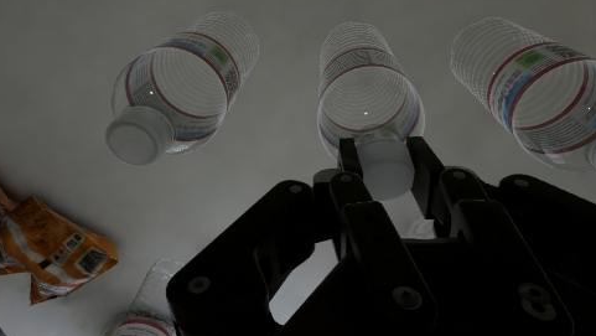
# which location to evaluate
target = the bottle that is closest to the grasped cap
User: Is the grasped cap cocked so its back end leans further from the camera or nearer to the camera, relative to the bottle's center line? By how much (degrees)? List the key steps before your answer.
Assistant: If it were straight, the grasped cap would be seen about 34° from end-on
It's seen about 43° from end-on
Its back end leans 43 - 34 = 9° further from the camera, so its leading end points nearer to the camera
Answer: Further, 9°
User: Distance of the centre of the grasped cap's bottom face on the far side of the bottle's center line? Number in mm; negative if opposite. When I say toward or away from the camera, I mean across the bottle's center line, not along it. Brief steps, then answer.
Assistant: Leading end at [379, 159], bottle at [376, 150]
Gap along the axis ≈ 16.3 mm
Pushed straight on, it lands at [374, 142]
Its miss has a component of 7.7 px nearer to the camera
Scale that way ≈ 1.64 px/mm
Offset = 7.7 / 1.64 = 4.7 mm
Answer: -4.7
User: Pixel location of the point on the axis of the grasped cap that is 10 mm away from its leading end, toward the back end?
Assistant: [382, 174]
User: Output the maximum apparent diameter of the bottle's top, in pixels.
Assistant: 58 px
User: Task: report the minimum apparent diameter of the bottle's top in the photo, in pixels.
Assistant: 48 px
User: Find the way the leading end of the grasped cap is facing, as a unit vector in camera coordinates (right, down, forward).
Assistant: [0.00, -0.64, 0.77]
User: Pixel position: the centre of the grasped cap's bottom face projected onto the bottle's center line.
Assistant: [381, 167]
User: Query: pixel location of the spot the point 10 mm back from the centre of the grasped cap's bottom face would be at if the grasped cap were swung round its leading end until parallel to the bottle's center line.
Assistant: [382, 171]
